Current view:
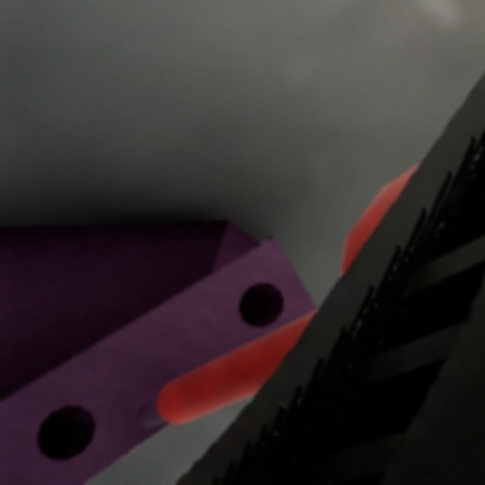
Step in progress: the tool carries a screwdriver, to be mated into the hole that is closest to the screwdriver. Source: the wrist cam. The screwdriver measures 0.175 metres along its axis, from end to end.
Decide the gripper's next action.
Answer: Move the screwdriver 7.9 mm to the left and 2.0 mm toward the bottom of the picture. Then push it straight in.
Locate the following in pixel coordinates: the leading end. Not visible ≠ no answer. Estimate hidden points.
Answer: (148, 414)
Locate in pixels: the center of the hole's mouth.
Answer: (66, 432)
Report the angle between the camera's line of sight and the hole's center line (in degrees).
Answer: 12
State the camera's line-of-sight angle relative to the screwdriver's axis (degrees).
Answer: 16
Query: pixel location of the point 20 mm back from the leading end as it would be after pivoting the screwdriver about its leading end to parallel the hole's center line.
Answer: (191, 394)
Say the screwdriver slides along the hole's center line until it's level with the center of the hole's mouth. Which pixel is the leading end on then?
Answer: (130, 423)
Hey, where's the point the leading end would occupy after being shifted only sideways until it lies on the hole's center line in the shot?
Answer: (83, 424)
